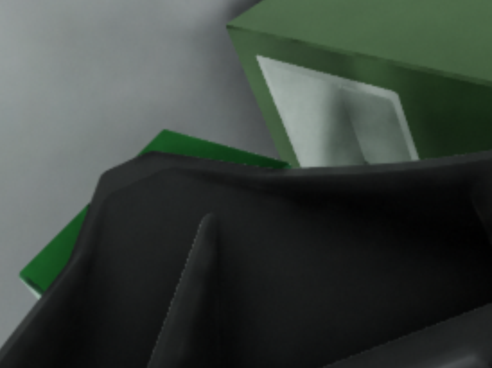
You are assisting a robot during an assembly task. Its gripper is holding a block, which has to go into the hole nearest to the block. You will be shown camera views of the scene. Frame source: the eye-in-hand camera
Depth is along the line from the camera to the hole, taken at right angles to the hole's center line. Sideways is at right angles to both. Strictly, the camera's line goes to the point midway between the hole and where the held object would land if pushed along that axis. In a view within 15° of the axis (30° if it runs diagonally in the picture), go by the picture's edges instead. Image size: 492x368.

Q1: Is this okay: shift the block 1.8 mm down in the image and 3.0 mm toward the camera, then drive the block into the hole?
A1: No. That move goes the wrong way. Tilt the block's rear end 10° up in the image, pivoting on its leading end. Shift the block 1.8 mm down in the image and 3.0 mm away from the camera. Then push it straight in.

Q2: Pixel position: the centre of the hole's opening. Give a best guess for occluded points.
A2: [349, 158]

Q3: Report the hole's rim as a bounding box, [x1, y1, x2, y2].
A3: [263, 63, 447, 265]

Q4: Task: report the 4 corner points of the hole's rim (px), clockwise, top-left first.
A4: [263, 63], [391, 99], [447, 265], [319, 201]

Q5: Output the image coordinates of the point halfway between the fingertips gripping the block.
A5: [180, 233]

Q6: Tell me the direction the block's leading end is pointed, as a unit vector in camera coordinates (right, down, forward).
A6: [0.65, -0.61, 0.45]

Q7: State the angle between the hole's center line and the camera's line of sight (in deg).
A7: 63°

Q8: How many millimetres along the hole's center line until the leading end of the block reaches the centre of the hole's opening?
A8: 23.3 mm

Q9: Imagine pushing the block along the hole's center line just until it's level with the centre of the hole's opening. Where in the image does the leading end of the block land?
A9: [349, 147]
